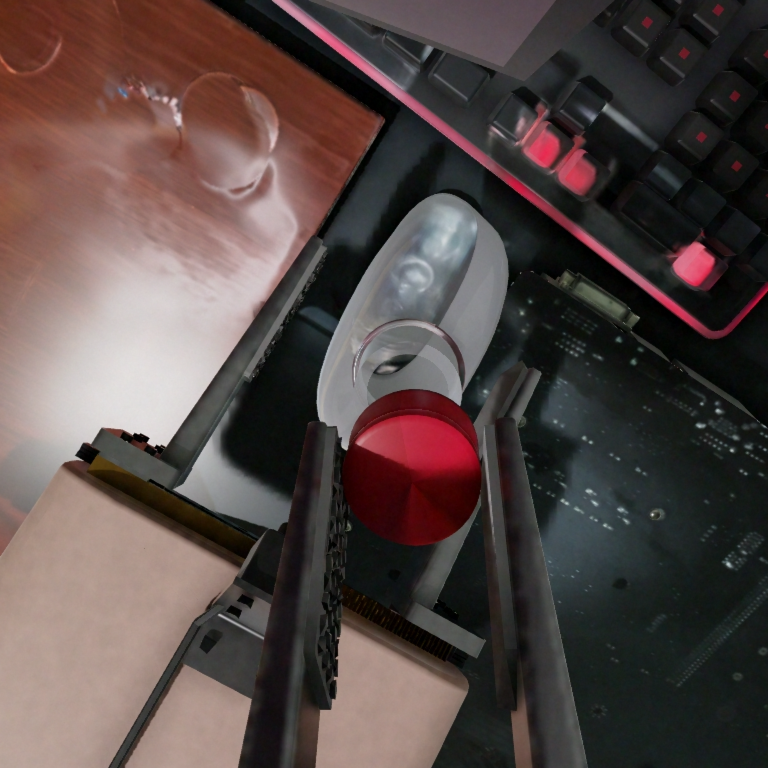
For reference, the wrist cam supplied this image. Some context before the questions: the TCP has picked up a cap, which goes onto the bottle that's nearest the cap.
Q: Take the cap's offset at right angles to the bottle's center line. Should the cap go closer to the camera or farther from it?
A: Closer
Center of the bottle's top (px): (407, 394)
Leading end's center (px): (414, 451)
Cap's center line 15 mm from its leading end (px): (412, 477)
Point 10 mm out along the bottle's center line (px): (407, 407)
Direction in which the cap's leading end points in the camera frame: [0.06, -0.27, 0.96]
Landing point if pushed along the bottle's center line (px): (414, 446)
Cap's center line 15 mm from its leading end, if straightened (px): (413, 477)
